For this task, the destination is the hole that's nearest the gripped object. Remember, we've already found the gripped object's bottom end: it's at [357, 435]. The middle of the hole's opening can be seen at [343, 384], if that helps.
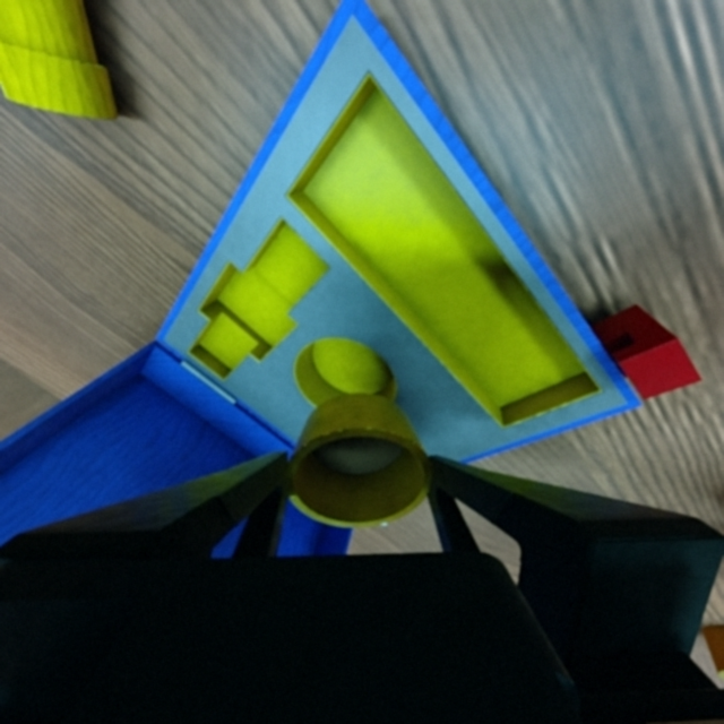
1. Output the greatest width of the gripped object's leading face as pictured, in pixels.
109 px
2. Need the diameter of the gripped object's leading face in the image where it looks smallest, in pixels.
80 px
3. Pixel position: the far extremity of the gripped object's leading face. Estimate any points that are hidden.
[344, 471]
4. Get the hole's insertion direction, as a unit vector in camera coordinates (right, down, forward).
[0.23, -0.57, 0.79]
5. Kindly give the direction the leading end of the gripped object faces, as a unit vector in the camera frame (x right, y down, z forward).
[-0.04, -0.50, 0.86]
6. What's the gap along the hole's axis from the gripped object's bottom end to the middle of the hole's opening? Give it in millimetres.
30.9 mm
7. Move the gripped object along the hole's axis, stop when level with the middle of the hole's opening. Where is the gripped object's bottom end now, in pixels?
[371, 392]
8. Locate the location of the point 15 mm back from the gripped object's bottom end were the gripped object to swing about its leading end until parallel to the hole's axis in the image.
[349, 463]
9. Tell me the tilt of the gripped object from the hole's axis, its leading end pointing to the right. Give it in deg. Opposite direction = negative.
-13
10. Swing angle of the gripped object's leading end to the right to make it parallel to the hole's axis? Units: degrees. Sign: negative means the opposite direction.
13
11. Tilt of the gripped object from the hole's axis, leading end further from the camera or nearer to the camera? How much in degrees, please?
Further, 10°
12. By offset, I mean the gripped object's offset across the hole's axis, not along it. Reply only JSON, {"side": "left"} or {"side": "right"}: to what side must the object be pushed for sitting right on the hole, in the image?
{"side": "left"}
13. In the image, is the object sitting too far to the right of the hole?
Yes
